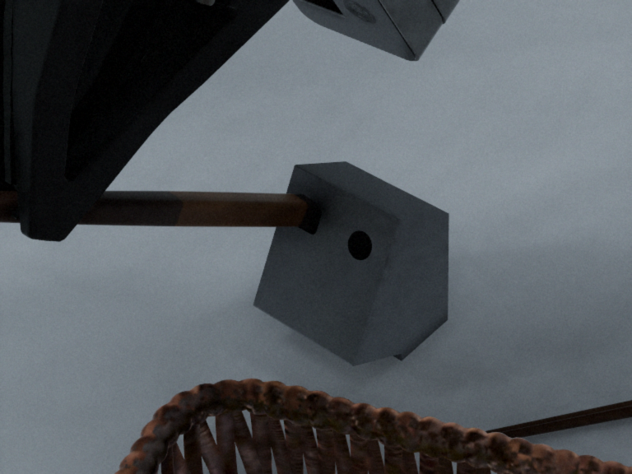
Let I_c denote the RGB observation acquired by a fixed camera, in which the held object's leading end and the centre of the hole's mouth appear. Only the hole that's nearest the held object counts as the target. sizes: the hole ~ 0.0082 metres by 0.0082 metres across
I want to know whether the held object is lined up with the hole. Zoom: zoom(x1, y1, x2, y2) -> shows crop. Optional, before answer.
zoom(240, 150, 350, 260)
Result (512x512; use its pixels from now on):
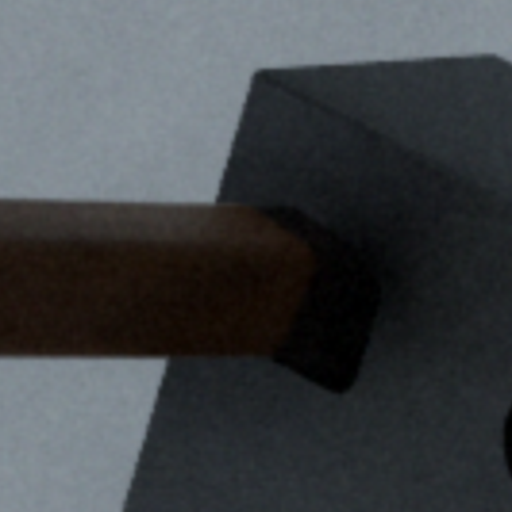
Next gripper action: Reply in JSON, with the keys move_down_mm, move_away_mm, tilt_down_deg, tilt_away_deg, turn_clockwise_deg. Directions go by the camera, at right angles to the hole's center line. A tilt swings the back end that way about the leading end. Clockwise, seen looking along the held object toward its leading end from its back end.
{"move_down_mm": 2.1, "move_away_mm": 1.0, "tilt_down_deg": 4, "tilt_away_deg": 1, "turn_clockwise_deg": -5}
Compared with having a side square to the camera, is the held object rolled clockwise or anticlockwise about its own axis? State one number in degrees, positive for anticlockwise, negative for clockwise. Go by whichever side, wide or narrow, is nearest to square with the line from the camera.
-28
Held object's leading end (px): (308, 281)
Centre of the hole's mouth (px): (318, 313)
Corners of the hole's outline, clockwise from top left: (286, 225), (387, 279), (349, 402), (249, 347)
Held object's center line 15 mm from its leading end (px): (153, 279)
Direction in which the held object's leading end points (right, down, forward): [0.60, -0.01, 0.80]
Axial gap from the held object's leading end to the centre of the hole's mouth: 1.8 mm
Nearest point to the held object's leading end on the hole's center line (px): (299, 316)
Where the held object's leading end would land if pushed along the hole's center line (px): (327, 279)
